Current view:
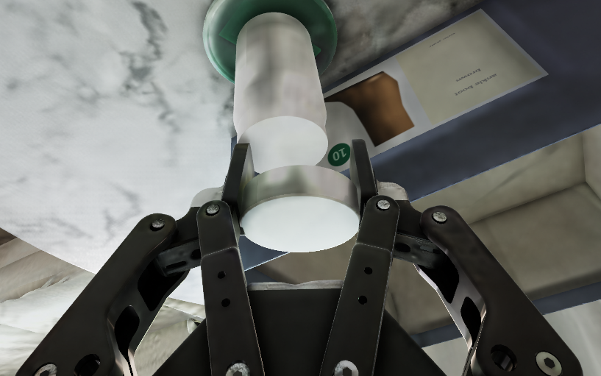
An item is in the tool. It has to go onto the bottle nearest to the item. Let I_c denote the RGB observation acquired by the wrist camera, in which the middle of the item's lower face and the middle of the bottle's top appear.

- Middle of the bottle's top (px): (283, 148)
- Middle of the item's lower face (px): (300, 198)
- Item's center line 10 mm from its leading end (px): (300, 220)
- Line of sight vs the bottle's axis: 49 degrees
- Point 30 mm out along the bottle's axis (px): (287, 202)
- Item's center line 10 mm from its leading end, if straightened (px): (302, 219)
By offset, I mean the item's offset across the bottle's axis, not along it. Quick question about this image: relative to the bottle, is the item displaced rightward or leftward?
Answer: It's displaced rightward.
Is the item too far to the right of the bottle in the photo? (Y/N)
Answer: Y
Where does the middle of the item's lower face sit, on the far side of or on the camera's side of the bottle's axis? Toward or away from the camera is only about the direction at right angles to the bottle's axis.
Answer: Far side
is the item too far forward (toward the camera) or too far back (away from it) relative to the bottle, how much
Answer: too far back, 2 mm
